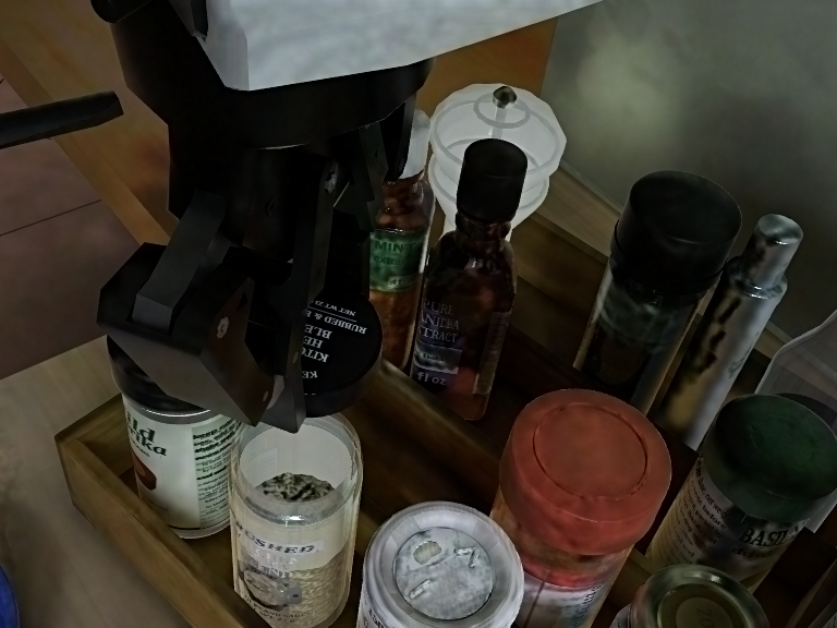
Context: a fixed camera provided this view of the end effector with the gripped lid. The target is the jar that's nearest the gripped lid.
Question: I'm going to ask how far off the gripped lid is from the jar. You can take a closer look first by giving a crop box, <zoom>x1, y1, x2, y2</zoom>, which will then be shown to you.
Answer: <zoom>160, 210, 450, 500</zoom>
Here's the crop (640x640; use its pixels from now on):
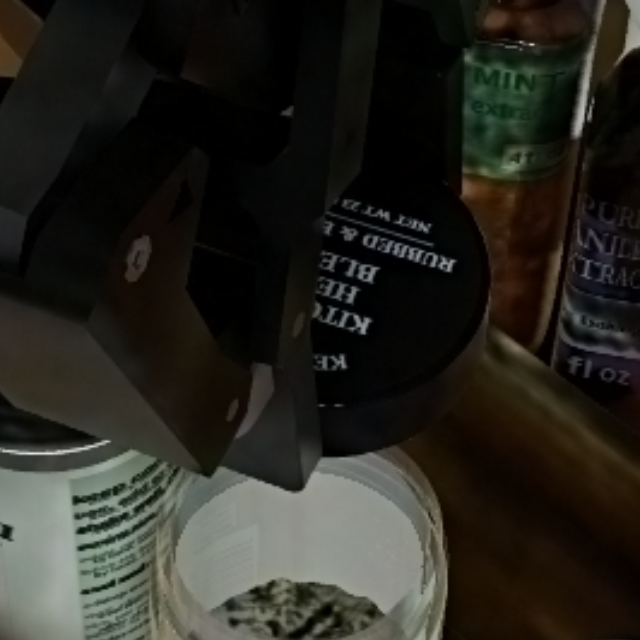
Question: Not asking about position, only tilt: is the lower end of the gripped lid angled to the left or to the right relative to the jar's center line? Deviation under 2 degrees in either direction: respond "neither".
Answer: neither
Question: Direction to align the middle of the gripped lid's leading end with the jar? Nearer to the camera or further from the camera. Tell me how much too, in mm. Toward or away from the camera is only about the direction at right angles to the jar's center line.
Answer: 21.7 mm nearer
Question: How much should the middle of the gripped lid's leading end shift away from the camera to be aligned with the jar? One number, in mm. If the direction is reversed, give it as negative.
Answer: -21.7
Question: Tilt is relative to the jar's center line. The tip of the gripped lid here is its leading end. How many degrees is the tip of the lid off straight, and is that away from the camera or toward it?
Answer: 7°, away from the camera
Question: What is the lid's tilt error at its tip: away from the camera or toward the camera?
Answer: The tip is off by 7° away from the camera.
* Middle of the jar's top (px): (300, 528)
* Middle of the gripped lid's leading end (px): (326, 319)
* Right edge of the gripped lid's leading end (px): (486, 324)
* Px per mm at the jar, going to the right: 6.5
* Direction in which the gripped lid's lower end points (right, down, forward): [-0.11, 0.59, 0.80]
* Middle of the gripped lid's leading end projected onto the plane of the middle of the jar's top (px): (322, 417)
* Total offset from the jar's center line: 21.9 mm
